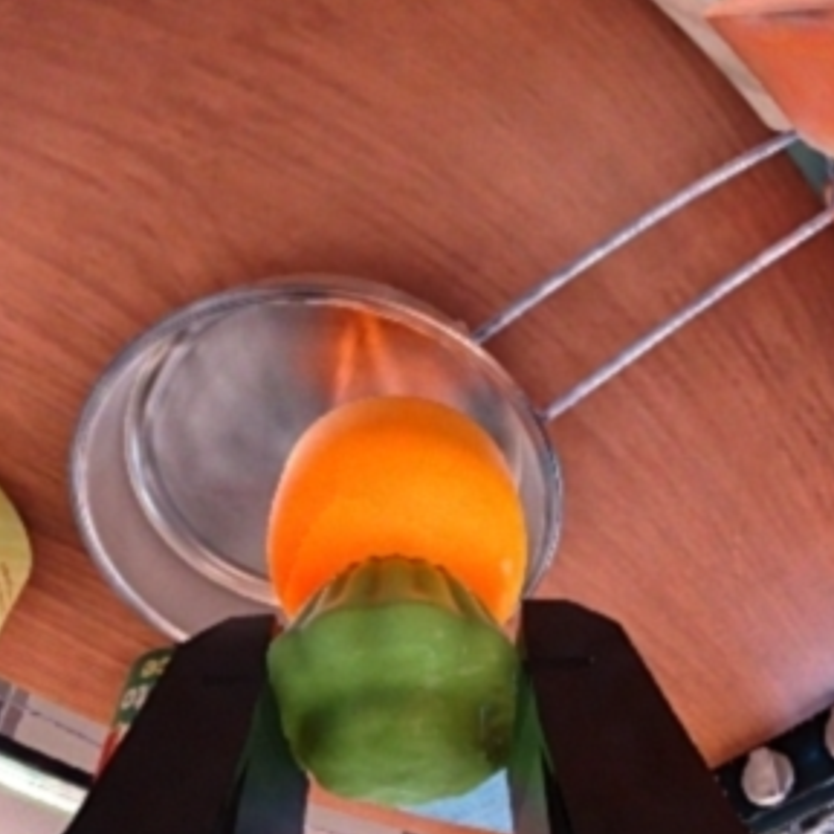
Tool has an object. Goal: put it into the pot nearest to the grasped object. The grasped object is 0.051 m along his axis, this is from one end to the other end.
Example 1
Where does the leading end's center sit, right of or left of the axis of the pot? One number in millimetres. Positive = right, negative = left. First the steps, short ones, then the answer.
Leading end at (398, 497), pot at (305, 539)
Gap along the axis ≈ 5.8 mm
Pushed straight in, it lands at (398, 478)
Its miss has a component of 85.5 px right
Scale that way ≈ 5.45 px/mm
Offset = 85.5 / 5.45 = 15.7 mm
So: 15.7
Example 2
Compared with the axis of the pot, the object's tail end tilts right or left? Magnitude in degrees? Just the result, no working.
Left, 1°
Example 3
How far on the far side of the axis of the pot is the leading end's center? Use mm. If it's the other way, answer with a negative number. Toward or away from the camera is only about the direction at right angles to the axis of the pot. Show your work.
Leading end at (398, 497), pot at (305, 539)
Gap along the axis ≈ 5.8 mm
Pushed straight in, it lands at (398, 478)
Its miss has a component of 70.0 px toward the camera
Scale that way ≈ 4.34 px/mm
Offset = 70.0 / 4.34 = 16.1 mm
So: -16.1
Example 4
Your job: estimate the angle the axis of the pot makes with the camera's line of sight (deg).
40°
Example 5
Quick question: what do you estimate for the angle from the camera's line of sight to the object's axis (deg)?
33°
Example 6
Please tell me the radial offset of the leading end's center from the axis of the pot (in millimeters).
22.5 mm
